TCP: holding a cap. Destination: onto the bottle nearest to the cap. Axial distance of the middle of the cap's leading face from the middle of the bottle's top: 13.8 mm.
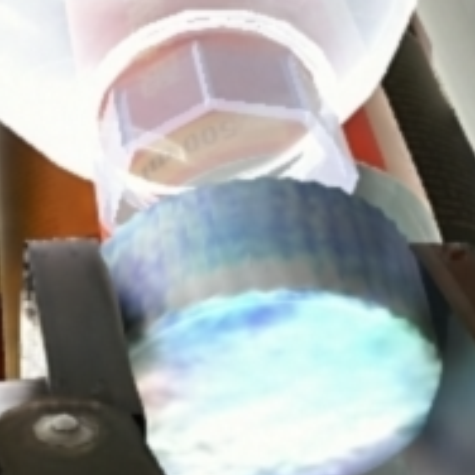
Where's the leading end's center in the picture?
(246, 287)
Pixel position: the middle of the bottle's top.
(228, 199)
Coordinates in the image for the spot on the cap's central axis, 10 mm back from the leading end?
(261, 368)
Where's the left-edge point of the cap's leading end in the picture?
(85, 315)
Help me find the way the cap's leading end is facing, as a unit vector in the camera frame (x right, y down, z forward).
[0.01, -0.65, 0.76]
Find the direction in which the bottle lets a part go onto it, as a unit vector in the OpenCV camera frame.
[0.00, -0.55, 0.84]
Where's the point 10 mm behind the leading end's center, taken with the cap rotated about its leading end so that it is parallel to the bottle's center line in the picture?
(264, 359)
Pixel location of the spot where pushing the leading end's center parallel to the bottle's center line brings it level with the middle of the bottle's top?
(225, 199)
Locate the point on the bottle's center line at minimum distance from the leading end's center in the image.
(250, 287)
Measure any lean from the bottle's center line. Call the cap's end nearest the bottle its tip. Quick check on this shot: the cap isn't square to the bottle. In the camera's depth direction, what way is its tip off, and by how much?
Toward the camera, 7°
